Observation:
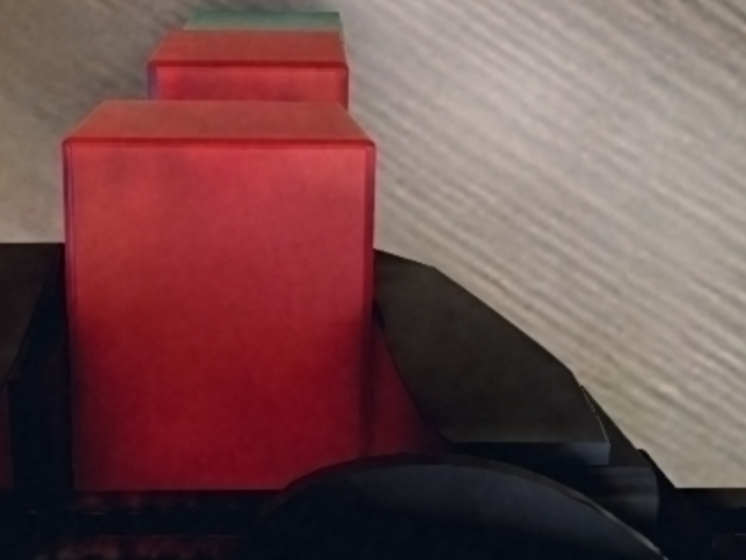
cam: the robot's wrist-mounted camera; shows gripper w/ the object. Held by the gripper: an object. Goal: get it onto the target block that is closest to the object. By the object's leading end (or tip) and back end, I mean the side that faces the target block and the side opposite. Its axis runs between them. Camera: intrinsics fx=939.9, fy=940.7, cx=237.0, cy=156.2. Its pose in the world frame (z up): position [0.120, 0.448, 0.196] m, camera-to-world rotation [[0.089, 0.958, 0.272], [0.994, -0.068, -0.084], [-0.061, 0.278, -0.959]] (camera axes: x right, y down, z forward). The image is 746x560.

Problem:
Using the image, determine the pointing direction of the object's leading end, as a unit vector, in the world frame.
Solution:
[0.10, -0.08, -0.99]

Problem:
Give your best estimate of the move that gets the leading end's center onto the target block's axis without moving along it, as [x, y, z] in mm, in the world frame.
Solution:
[0.1, 1.8, 0.0]

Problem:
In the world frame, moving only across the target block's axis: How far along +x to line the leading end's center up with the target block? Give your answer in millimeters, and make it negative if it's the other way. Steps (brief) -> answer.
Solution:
Move right ≈ 1.8 mm, along [0.23, 0.97, 0.00]
Move farther from the camera ≈ -0.3 mm, along [0.97, -0.23, 0.00]
x: 1.8 × 0.23 + -0.3 × 0.97 = 0.1 mm
Final answer: 0.1

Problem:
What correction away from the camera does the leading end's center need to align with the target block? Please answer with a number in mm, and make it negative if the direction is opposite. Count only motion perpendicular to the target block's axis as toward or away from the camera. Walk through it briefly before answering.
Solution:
Leading end at (222, 328), target block at (247, 249)
Gap along the axis ≈ 27.6 mm
Pushed straight on, it lands at (235, 249)
Its miss has a component of 1.7 px farther from the camera
Scale that way ≈ 5.89 px/mm
Offset = 1.7 / 5.89 = 0.3 mm
Final answer: -0.3

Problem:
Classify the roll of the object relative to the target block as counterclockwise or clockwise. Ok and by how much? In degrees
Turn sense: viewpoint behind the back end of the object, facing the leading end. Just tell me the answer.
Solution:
0°

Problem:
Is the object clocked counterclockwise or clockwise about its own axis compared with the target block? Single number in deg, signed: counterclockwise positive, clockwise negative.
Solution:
0

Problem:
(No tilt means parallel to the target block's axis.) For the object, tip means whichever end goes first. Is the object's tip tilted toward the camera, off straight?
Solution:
No.

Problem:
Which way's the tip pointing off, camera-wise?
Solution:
Away from the camera.

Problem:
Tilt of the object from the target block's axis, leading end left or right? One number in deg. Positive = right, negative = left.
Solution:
-3

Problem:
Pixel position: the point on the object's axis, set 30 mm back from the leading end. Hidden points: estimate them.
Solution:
(219, 438)

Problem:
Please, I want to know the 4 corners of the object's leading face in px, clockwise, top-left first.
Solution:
(103, 99), (340, 99), (331, 539), (114, 539)

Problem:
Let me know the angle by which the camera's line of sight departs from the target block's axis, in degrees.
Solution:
22°
